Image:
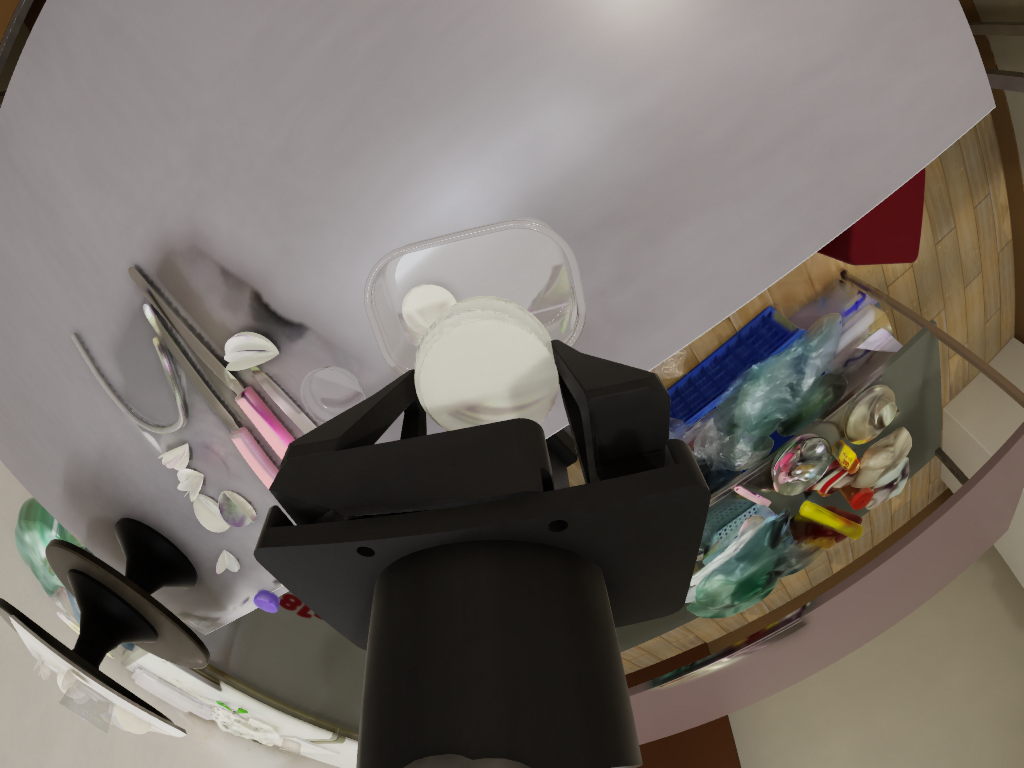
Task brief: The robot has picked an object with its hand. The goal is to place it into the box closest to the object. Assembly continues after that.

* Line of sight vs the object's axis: 23 degrees
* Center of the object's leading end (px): (487, 352)
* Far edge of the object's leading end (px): (480, 403)
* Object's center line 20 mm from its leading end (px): (485, 372)
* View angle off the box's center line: 22 degrees
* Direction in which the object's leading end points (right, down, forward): [-0.02, -0.46, 0.89]
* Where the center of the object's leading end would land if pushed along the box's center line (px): (492, 285)
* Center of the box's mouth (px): (473, 310)
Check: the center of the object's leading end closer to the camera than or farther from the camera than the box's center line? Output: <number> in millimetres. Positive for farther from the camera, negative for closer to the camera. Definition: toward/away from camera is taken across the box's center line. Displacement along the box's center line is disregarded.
-18
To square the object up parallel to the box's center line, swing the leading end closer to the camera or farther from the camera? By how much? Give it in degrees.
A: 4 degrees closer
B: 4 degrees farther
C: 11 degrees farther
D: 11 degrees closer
A
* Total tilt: 4 degrees
